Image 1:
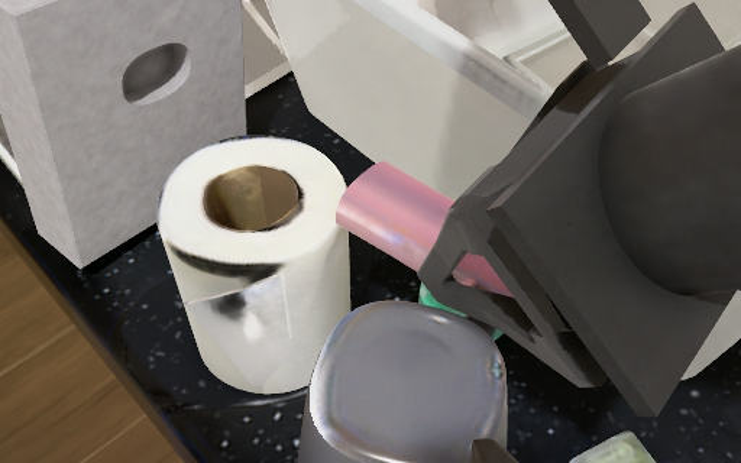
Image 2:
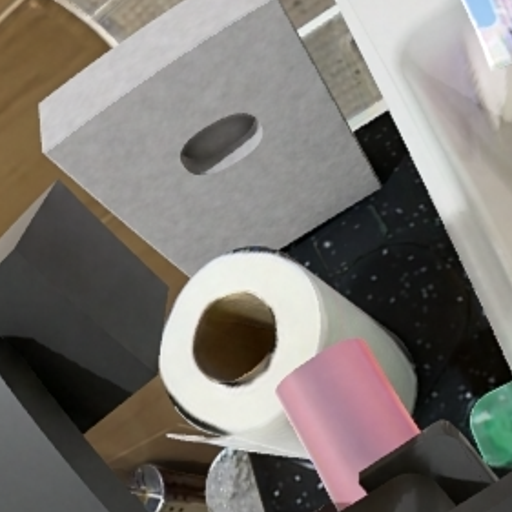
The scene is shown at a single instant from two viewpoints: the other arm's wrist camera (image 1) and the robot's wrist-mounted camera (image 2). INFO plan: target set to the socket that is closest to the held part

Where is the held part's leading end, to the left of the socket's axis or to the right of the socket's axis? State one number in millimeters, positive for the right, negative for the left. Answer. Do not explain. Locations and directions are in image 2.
-0.1
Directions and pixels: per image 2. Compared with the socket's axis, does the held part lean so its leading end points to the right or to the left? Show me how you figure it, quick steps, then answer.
Leading end at [321, 370]
30 mm back along its center line: [364, 445]
If it were straight, that would be at [358, 447]
The difference has a component of 6.2 px to the right
At about 3.2 px/mm, that's 6.2 / 3.2 = 1.9 mm
Its rear end leans asin(1.9 / 30) = 4° that way, so its leading end points to the left
Final answer: left
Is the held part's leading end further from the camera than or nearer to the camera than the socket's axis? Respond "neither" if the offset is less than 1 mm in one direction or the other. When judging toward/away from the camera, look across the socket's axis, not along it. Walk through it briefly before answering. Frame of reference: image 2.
Image 2: leading end at [321, 370], socket at [221, 145]
Image 1: leading end at [362, 192], socket at [157, 74]
Let g be the gap along the axis, d the offset away from image 2's camera, and s the offset to the right in image 2
s ≈ -0.1 mm
In image 2 it looks 79.3 mm out along the axis: 0.67 g + 0.75 d = 79.3
In image 1 it looks -3.9 mm across the axis (down is positive): 0.8 d - 0.6 s = -3.9
Solving: g = 123.9 mm, d = -4.9 mm
Final answer: nearer
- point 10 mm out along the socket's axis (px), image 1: [171, 83]
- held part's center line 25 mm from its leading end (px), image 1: [414, 223]
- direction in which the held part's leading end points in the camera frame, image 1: [-0.80, -0.48, 0.36]
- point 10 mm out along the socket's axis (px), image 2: [227, 158]
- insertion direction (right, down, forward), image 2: [-0.44, -0.75, 0.49]
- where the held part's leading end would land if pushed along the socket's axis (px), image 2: [218, 137]
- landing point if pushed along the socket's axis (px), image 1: [158, 64]
